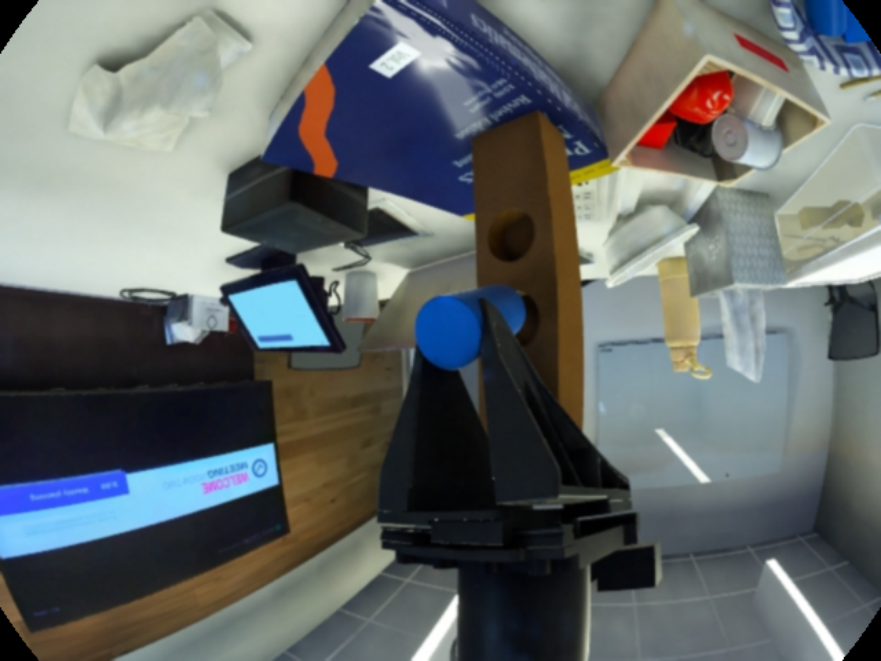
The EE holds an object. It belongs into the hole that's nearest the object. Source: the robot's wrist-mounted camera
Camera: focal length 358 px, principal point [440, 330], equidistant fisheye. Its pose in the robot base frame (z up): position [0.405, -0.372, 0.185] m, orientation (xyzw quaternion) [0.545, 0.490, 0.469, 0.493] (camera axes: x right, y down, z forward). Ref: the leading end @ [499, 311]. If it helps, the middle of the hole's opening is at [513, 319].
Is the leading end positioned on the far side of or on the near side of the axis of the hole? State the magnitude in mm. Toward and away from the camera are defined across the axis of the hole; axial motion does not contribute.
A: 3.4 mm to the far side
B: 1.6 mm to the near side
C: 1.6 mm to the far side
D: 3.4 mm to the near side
D
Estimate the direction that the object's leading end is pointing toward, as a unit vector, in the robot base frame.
[0.87, 0.43, -0.24]
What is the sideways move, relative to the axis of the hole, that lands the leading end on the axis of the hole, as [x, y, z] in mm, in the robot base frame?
[2.5, -3.1, 2.9]
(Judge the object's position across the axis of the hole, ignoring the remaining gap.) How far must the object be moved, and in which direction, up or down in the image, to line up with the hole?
3.6 mm down
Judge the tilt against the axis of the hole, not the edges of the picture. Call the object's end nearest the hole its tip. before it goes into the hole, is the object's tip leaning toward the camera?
no
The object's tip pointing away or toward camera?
away
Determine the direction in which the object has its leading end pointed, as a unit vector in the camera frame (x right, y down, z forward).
[0.49, -0.19, 0.85]
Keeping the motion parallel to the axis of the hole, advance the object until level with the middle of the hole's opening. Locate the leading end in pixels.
[519, 314]
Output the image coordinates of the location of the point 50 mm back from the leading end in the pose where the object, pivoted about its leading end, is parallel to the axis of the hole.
[432, 303]
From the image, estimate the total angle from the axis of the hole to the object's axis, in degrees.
19 degrees
